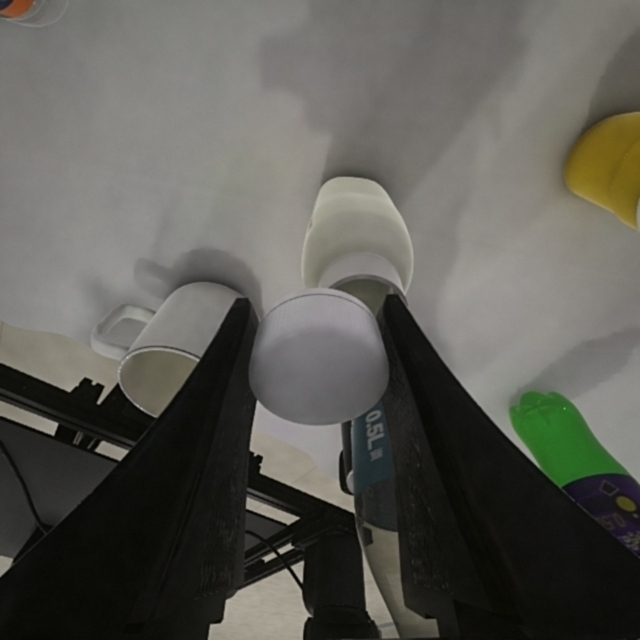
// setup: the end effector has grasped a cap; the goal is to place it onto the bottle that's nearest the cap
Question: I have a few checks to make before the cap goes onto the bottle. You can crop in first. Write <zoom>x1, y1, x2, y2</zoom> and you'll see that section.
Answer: <zoom>130, 120, 450, 440</zoom>
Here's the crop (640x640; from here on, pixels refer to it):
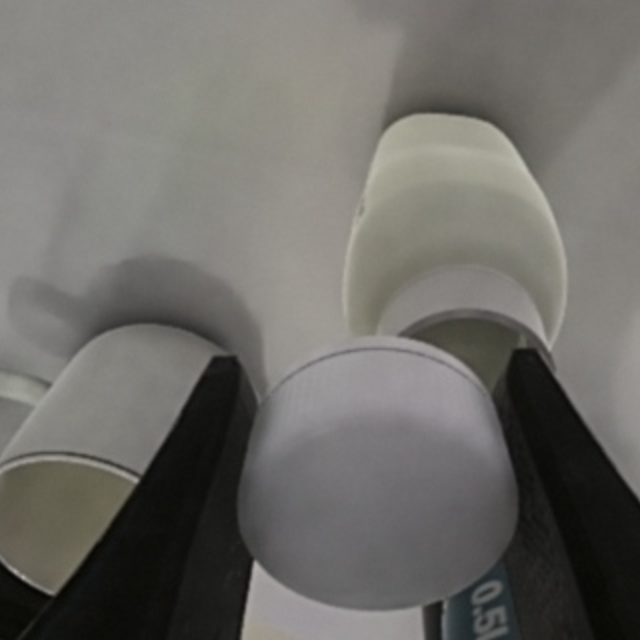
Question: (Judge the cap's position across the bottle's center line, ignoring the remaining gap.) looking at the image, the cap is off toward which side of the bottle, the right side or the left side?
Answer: the left side
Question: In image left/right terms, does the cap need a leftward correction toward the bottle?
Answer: No
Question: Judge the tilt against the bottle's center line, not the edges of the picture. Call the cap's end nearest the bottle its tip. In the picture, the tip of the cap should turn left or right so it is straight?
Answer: right
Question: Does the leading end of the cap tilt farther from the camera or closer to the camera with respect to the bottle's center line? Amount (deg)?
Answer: Farther, 1°
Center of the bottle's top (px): (463, 392)
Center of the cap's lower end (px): (376, 445)
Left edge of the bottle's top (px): (370, 393)
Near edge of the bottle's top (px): (466, 307)
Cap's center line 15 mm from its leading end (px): (378, 511)
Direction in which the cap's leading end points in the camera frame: [-0.02, -0.54, 0.84]
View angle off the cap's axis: 37°
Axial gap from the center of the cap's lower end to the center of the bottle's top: 0.0165 m
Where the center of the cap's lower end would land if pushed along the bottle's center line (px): (381, 389)
